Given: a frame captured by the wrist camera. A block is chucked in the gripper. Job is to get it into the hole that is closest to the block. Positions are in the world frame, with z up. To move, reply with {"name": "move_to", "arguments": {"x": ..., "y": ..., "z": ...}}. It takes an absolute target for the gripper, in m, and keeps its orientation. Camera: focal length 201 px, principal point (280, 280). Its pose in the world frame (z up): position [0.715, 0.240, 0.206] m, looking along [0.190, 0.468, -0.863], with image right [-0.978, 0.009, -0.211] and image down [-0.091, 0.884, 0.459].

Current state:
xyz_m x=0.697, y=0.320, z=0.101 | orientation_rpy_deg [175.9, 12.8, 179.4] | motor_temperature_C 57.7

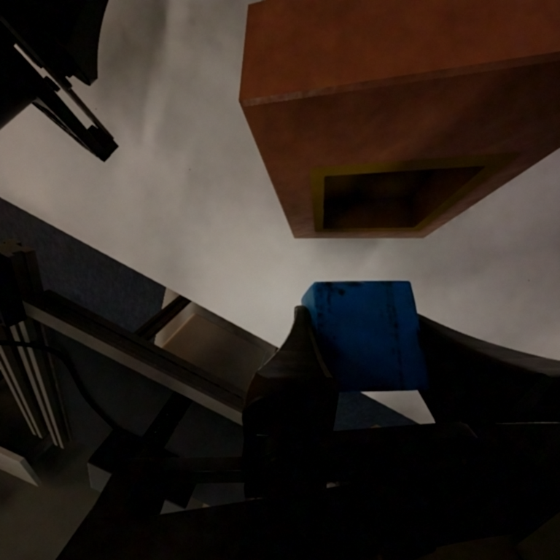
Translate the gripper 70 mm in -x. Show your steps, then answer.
Now at x=0.697, y=0.320, z=0.101
Move by x=-0.070, y=0.000, z=0.000
x: 0.697 - 0.070 = 0.627
y: 0.320 + 0.000 = 0.320
z: 0.101 + 0.000 = 0.101
Final answer: {"name": "move_to", "arguments": {"x": 0.627, "y": 0.320, "z": 0.101}}

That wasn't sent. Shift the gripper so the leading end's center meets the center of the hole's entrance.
{"name": "move_to", "arguments": {"x": 0.688, "y": 0.271, "z": 0.102}}
